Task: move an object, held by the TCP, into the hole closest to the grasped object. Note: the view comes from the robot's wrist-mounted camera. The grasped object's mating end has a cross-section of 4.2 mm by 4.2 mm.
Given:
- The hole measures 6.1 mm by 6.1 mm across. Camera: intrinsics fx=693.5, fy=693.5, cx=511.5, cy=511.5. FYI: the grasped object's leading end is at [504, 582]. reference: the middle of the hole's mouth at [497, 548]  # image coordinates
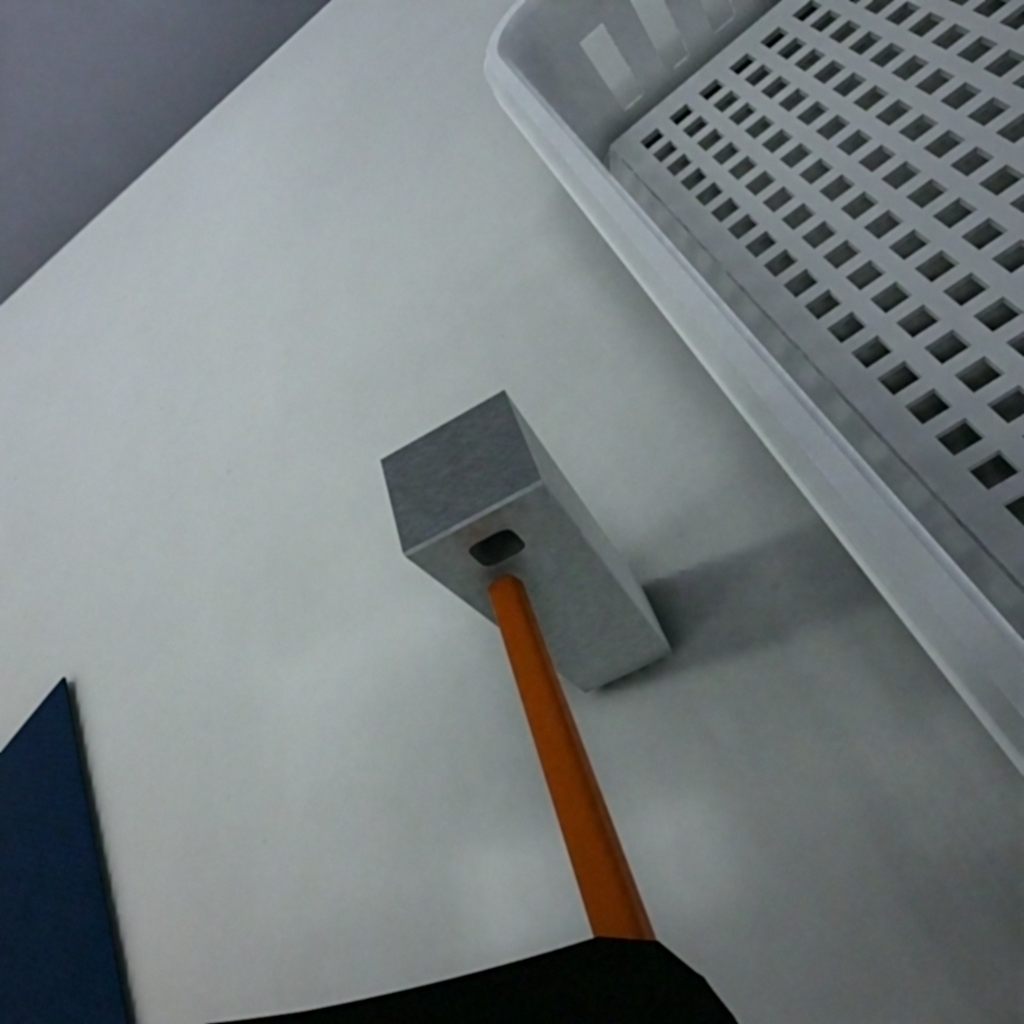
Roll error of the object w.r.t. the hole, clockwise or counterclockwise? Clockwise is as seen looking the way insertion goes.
counterclockwise

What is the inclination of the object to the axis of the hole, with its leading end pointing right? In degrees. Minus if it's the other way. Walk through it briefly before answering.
Leading end at [504, 582]
30 mm back along its center line: [586, 824]
If it were straight, that would be at [585, 825]
The difference has a component of 1.1 px right
At about 9.84 px/mm, that's 1.1 / 9.84 = 0.1 mm
Its back end leans asin(0.1 / 30) = 0° that way
=> 0

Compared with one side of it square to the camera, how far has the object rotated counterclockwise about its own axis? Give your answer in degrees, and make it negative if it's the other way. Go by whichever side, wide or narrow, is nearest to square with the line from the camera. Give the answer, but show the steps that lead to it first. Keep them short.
Across its leading end, its midline runs from [491, 590] to [517, 575]
Square to the camera, that would run from [489, 588] to [519, 577]
So it's rolled about 23° counterclockwise
=> 23

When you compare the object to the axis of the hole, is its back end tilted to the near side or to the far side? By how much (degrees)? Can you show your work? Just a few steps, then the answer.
If it were straight, the object would be seen about 60° from end-on
It's seen about 59° from end-on
Its back end leans 60 - 59 = 1° to the near side, so its leading end points to the far side
=> near side, 1°

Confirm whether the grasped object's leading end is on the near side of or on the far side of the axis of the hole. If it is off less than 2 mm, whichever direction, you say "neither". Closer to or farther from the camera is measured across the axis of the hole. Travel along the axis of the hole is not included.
far side

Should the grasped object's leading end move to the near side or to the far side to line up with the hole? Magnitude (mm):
near side, 6.2 mm
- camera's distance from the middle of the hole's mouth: 8.4 cm
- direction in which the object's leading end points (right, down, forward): [-0.29, -0.76, 0.59]
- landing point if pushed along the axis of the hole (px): [501, 574]
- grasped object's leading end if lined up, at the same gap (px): [500, 556]
